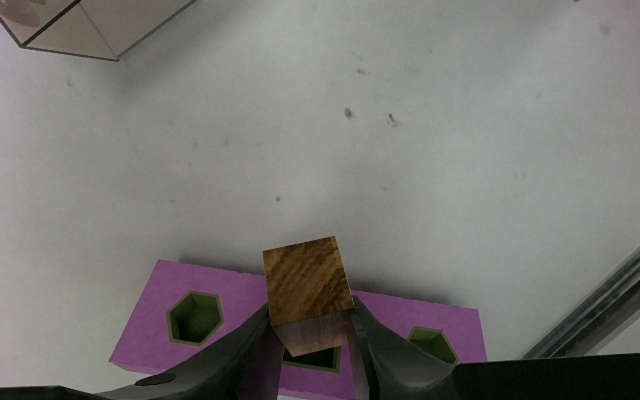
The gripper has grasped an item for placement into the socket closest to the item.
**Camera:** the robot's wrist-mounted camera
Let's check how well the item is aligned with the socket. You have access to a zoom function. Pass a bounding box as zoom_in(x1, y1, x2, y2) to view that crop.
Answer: zoom_in(250, 210, 440, 400)
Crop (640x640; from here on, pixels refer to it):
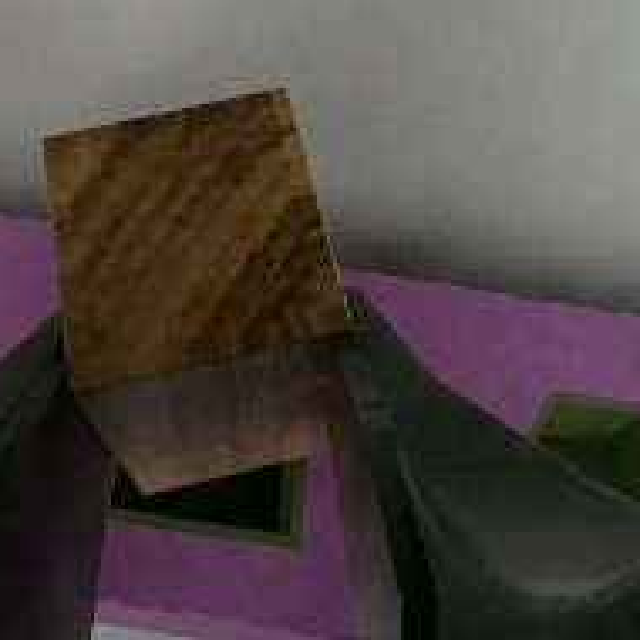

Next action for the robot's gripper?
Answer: Swing the item's tail end 7° to the right and 5° away from the viewer, pivoting on its leading end. Twist it 19° clockwise, as seen from its tail end. Then push it straight in.

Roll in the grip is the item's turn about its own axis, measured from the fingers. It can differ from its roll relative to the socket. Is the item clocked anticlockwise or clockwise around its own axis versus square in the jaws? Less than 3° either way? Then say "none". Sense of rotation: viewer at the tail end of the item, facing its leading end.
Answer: Anticlockwise

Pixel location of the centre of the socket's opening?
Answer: (209,423)

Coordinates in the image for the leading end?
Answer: (221,371)

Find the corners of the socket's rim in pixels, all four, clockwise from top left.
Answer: (138,322), (305,348), (289,535), (104,505)

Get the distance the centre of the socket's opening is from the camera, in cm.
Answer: 20.2 cm

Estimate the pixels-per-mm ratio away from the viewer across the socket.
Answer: 6.1

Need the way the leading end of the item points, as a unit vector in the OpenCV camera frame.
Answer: [0.05, 0.57, 0.82]

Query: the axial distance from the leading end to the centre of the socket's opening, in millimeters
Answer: 26.8 mm

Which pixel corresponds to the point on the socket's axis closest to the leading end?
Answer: (223,373)

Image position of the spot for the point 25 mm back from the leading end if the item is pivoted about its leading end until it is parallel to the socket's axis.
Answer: (236,311)

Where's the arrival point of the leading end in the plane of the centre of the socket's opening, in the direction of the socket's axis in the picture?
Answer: (208,421)
